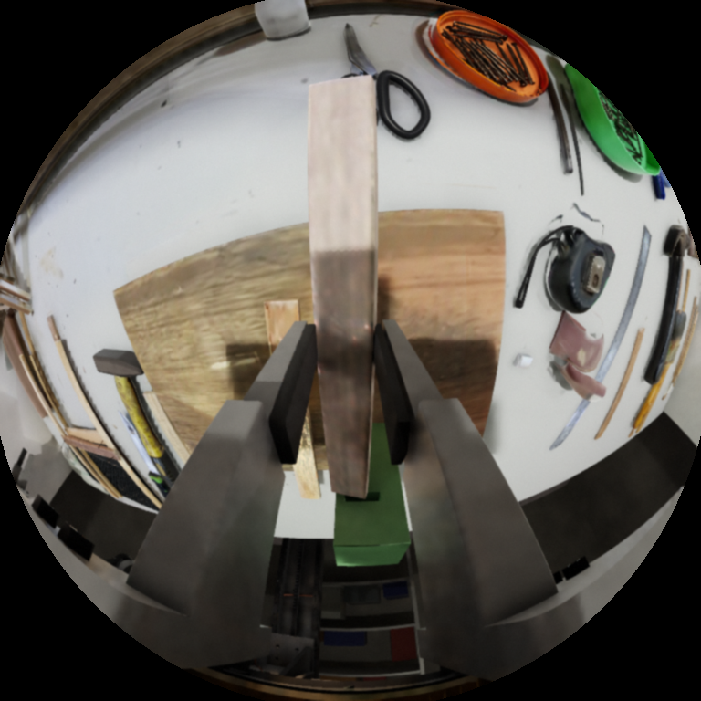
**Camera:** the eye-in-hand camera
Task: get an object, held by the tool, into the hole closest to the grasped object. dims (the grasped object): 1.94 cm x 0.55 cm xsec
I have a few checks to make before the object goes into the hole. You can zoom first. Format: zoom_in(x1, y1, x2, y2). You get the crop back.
zoom_in(280, 410, 390, 520)
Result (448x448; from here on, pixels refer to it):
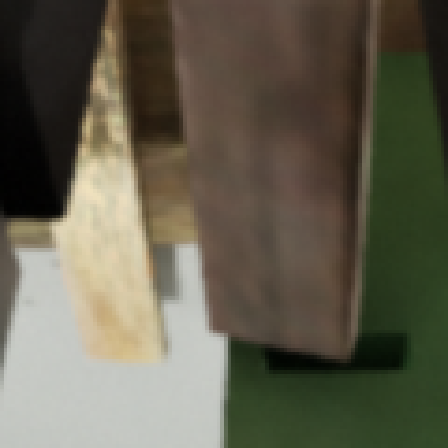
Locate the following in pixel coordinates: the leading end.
[283, 333]
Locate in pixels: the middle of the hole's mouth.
[337, 353]
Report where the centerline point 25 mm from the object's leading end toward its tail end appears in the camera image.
[280, 227]
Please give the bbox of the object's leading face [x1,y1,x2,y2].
[208, 302, 358, 363]
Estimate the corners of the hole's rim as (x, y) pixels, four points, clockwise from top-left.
[263, 334], [409, 332], [412, 369], [262, 372]
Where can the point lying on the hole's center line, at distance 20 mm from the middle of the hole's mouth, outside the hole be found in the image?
[343, 275]
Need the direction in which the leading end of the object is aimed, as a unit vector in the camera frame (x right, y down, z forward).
[0.01, 0.90, 0.45]
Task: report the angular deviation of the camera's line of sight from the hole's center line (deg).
30
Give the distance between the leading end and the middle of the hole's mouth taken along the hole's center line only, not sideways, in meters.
0.004
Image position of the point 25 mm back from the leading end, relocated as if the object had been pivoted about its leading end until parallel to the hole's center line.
[282, 226]
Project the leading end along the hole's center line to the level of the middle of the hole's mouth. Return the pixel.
[283, 347]
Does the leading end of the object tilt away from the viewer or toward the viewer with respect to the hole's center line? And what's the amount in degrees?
1 degree away
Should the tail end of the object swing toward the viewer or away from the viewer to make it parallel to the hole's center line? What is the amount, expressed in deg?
1 degree away
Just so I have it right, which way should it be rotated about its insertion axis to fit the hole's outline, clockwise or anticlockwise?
Anticlockwise
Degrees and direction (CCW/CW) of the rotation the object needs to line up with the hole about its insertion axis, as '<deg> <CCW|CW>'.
15 CCW
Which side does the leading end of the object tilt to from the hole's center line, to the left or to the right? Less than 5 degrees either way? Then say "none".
none
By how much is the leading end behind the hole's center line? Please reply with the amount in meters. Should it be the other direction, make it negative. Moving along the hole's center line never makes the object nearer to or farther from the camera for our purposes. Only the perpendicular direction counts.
0.001
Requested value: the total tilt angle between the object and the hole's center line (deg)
1
